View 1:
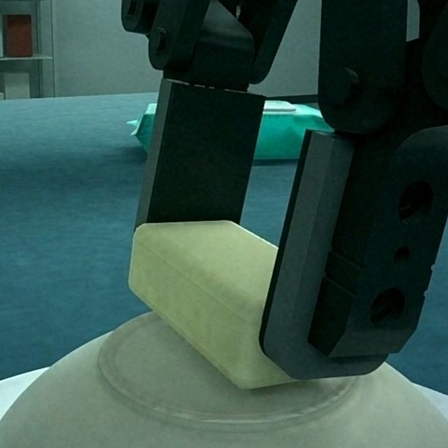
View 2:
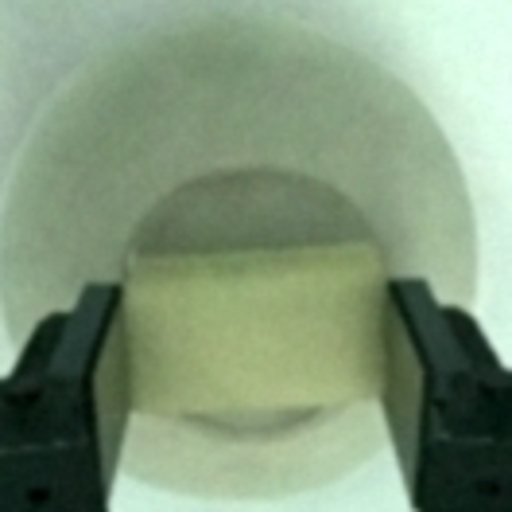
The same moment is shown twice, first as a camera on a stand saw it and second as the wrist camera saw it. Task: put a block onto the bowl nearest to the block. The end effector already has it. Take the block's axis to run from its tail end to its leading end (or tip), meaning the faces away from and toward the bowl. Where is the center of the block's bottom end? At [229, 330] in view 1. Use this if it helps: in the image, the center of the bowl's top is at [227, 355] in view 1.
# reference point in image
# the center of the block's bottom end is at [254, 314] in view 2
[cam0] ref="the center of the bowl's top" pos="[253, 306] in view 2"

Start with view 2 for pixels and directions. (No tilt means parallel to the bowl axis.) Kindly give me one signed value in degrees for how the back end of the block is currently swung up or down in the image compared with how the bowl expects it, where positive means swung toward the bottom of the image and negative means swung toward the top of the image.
+6°

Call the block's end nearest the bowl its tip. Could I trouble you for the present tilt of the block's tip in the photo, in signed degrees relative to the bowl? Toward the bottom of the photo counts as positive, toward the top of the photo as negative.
-6°

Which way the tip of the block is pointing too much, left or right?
It points too much to the right.

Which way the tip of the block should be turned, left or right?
It should be turned to the left.

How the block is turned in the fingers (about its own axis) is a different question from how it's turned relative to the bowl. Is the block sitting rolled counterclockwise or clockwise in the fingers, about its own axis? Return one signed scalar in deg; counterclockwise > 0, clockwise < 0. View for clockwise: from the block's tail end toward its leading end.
3
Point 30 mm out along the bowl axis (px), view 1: [229, 204]
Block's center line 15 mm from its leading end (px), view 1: [240, 256]
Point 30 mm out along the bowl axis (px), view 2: [269, 350]
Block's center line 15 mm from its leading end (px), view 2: [256, 345]
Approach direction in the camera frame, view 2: [-0.05, -0.09, 0.99]
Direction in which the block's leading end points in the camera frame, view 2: [0.02, -0.20, 0.98]
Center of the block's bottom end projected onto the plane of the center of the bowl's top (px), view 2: [252, 307]
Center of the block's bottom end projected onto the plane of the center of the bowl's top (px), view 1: [229, 355]

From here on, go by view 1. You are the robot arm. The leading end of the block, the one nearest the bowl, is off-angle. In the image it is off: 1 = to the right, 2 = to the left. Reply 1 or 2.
2

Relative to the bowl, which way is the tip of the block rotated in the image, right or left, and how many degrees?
Left, 7 degrees
